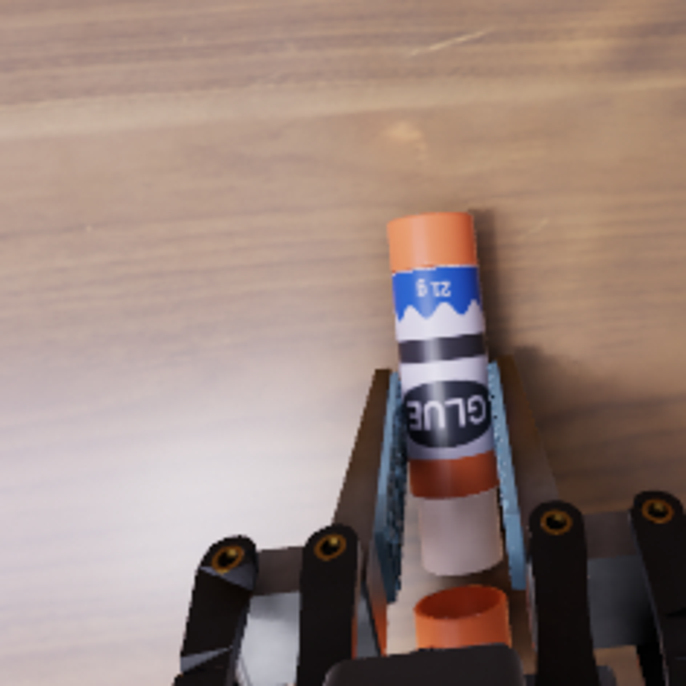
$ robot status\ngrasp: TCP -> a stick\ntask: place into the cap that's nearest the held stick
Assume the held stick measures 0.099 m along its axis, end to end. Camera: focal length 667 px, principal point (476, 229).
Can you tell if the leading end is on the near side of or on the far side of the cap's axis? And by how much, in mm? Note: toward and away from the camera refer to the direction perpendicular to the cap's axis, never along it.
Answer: Unclear from this view: somewhere between 0 mm and 10 mm to the far side. I'd look again from closer, or from another side.
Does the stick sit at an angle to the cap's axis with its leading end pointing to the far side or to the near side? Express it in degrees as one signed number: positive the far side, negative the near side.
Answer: 3
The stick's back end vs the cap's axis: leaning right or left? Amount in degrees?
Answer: 0°
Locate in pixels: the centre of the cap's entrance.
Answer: (460, 601)
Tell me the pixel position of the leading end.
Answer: (463, 559)
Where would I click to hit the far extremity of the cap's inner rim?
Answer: (458, 587)
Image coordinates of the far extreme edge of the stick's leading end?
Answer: (461, 546)
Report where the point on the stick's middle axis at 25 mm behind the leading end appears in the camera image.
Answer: (454, 469)
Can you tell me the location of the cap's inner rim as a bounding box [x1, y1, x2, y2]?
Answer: [418, 587, 500, 618]
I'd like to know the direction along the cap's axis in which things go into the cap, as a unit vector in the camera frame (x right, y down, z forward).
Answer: [0.11, 0.98, -0.19]
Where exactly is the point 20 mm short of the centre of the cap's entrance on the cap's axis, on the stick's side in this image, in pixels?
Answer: (452, 526)
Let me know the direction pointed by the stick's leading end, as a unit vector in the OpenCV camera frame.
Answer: [0.10, 0.99, -0.13]
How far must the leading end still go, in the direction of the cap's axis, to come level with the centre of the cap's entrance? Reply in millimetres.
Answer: 10 mm
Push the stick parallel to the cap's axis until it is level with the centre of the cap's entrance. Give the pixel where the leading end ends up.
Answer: (466, 598)
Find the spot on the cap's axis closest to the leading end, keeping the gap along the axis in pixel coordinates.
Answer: (456, 562)
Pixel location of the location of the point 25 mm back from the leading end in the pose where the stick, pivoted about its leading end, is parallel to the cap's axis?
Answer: (454, 468)
